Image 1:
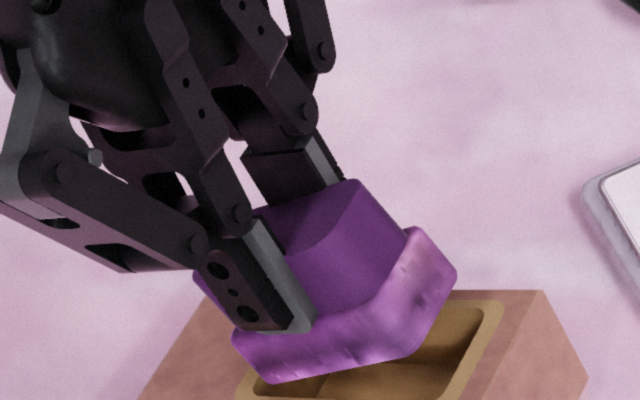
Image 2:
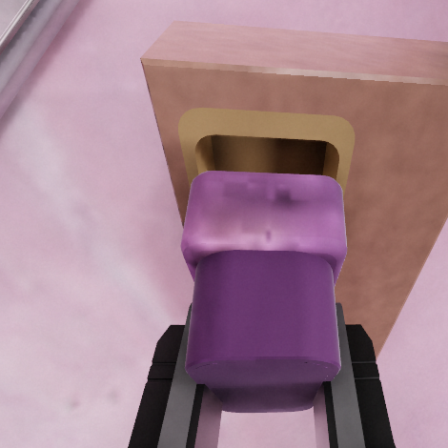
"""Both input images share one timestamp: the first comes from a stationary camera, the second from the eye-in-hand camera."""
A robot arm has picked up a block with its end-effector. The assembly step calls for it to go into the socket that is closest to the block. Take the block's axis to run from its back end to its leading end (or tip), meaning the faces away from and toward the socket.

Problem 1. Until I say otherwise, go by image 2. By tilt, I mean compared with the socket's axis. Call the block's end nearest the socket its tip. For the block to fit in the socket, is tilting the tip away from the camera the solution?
Yes

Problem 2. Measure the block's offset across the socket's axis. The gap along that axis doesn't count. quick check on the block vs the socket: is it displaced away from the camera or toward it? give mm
toward the camera, 3 mm
